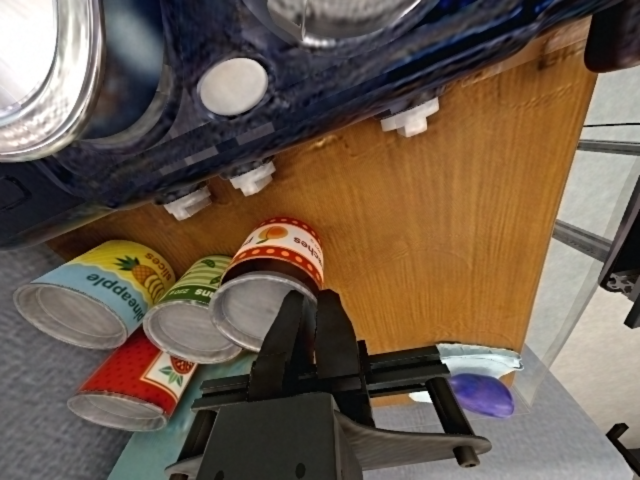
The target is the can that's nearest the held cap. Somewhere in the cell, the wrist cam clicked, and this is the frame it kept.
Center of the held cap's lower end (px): [270, 308]
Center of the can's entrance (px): [271, 298]
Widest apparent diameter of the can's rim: 102 px
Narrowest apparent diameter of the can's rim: 71 px
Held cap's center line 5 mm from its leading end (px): [268, 315]
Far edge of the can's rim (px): [262, 328]
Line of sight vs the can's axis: 48°
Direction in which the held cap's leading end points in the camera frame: [0.01, -0.49, 0.87]
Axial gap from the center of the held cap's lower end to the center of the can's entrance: 4.8 mm
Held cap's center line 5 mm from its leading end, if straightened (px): [268, 315]
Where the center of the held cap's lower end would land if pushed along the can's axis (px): [272, 302]
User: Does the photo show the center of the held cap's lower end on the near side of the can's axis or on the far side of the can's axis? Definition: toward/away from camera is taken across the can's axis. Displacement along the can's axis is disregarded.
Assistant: Far side
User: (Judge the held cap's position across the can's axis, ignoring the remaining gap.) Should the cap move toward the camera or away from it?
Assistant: toward
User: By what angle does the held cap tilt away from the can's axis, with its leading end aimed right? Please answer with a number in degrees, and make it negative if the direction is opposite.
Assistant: 0
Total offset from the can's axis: 4.0 mm
